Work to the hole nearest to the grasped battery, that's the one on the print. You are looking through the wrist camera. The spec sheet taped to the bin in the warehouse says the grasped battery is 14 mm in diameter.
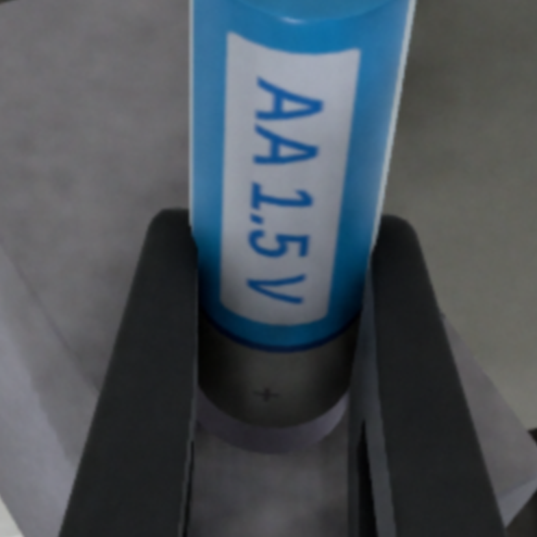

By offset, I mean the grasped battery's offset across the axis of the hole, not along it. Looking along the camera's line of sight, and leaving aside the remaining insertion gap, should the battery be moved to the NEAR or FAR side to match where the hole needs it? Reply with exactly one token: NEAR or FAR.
FAR
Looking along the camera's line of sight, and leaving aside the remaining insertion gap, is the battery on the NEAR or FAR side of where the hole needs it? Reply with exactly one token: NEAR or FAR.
NEAR
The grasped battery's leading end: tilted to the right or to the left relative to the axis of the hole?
Right
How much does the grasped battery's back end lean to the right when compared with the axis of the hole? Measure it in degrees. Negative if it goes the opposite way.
-10
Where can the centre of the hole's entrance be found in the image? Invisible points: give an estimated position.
(264, 374)
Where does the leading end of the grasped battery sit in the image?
(272, 366)
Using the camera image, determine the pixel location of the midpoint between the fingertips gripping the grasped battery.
(280, 236)
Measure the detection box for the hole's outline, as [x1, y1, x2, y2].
[176, 299, 349, 453]
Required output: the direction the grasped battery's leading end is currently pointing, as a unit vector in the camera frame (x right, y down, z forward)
[-0.11, 0.53, 0.84]
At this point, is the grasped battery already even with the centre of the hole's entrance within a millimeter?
No
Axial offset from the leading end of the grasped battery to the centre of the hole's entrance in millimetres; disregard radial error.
4.9 mm
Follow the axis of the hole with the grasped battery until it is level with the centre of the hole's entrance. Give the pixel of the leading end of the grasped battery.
(261, 393)
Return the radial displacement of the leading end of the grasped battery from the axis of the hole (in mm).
2.0
